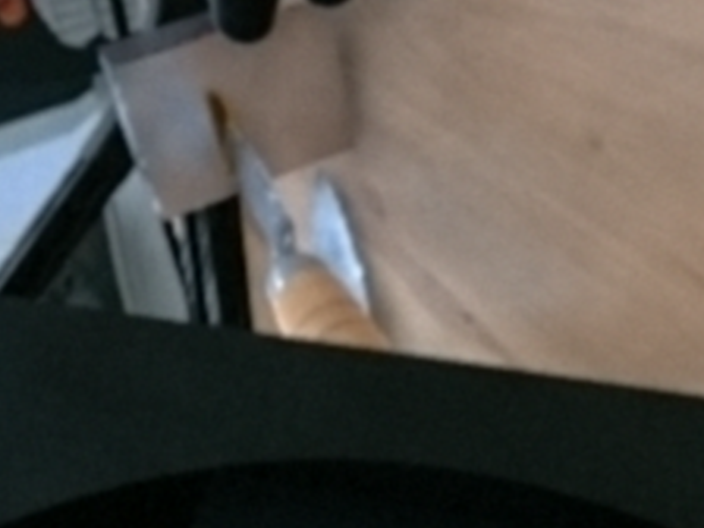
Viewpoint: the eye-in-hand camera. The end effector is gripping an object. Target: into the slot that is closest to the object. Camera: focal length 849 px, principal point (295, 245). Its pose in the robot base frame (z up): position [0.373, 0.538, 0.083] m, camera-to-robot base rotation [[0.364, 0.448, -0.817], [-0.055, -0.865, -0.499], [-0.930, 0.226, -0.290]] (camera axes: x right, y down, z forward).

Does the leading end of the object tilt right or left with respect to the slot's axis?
Right
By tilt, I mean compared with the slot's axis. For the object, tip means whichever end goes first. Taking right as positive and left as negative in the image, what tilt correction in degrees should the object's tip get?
-3°
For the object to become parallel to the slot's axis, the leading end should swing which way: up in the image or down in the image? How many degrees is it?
3° down
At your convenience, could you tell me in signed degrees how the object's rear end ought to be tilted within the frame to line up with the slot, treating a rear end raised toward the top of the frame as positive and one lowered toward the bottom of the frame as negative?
+3°
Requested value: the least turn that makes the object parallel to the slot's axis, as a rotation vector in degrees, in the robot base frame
[0, 3, 3]
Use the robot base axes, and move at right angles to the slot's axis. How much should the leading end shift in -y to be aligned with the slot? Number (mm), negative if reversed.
0.5
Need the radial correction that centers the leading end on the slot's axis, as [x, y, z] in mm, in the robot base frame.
[0.0, -0.5, -1.7]
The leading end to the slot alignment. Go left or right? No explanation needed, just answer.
Right
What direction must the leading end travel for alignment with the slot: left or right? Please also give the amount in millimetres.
1.7 mm right
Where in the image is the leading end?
(226, 133)
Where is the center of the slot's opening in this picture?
(230, 131)
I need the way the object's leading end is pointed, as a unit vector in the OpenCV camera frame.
[-0.32, -0.50, 0.80]
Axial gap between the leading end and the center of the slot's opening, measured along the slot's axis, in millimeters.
2.0 mm
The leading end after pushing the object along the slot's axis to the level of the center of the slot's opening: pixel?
(224, 131)
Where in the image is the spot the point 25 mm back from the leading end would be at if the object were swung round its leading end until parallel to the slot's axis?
(253, 165)
